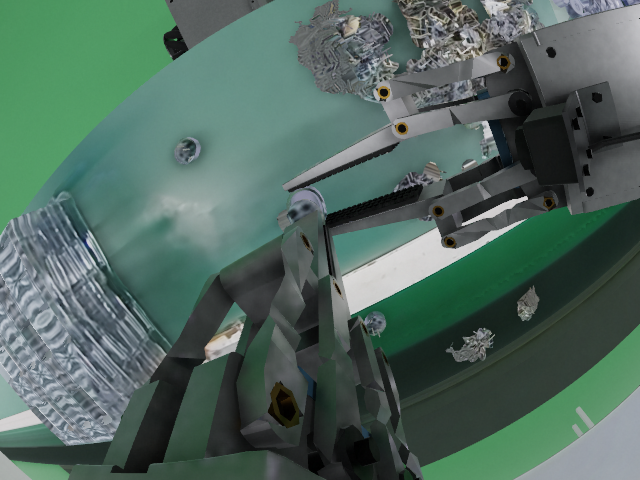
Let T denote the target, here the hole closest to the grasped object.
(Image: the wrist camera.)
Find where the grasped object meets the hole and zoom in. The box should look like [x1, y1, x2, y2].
[250, 150, 350, 250]
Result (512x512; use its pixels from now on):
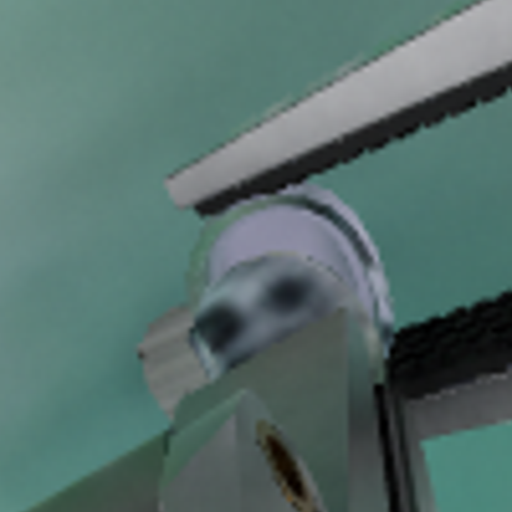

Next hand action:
Tilt the grasped object's tail end 7° up in the image, pivoting on its leading end. Move the grasped object 3.5 mm up in the image. Then slide it straight in.
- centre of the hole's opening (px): (291, 306)
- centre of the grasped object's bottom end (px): (290, 349)
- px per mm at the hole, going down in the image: 8.2
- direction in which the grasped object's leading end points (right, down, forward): [-0.03, -0.42, 0.91]

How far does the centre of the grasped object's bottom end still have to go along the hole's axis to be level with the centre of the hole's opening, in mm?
Unclear when looking along the axis: about 0 to 15 mm. A side view would help.
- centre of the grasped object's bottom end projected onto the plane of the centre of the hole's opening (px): (291, 335)
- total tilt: 7°
